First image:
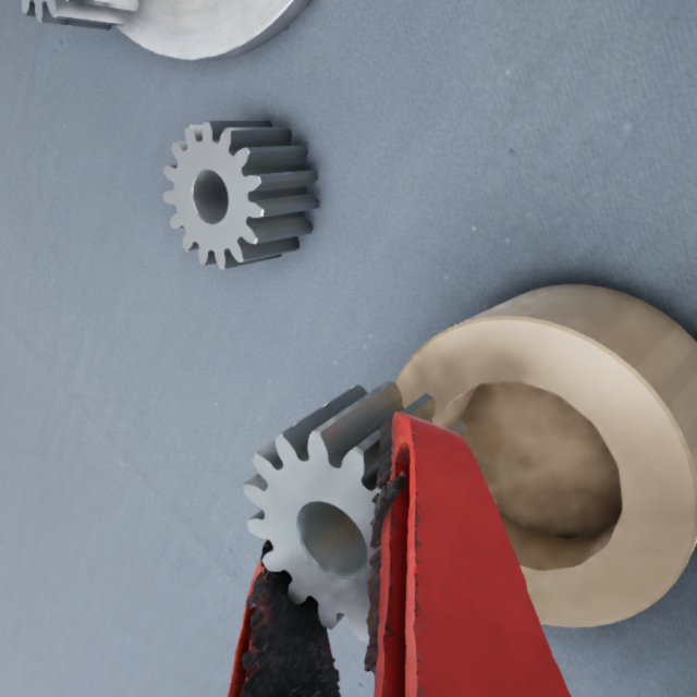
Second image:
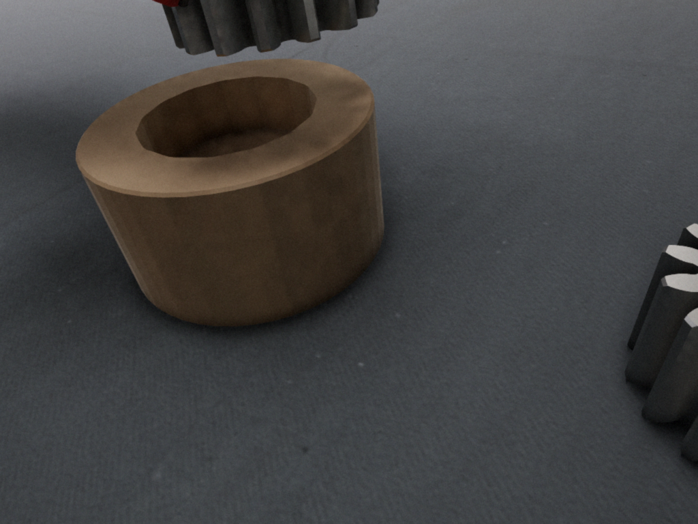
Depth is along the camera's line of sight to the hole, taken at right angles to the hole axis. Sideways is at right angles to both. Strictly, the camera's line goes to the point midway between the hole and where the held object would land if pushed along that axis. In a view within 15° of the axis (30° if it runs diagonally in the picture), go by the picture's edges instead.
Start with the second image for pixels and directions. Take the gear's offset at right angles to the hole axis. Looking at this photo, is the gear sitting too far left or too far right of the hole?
It's sitting too far right.
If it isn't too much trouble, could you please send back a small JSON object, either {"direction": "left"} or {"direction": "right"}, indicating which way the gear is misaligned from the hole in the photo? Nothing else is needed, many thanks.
{"direction": "right"}
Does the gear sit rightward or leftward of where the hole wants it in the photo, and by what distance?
Rightward, 15.5 mm
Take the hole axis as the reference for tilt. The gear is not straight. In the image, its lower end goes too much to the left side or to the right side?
right
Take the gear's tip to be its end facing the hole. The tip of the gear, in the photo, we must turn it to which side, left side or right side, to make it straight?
left
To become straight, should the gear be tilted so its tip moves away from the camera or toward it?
It should be tilted so its tip moves away from the camera.
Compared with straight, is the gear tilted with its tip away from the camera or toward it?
It's tilted with its tip toward the camera.
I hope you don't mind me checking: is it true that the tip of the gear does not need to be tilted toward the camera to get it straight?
Yes
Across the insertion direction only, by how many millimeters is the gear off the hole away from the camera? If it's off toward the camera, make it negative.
-8.3 mm
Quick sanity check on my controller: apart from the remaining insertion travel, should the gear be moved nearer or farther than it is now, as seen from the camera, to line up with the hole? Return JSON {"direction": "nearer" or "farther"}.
{"direction": "farther"}
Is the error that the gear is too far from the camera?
No
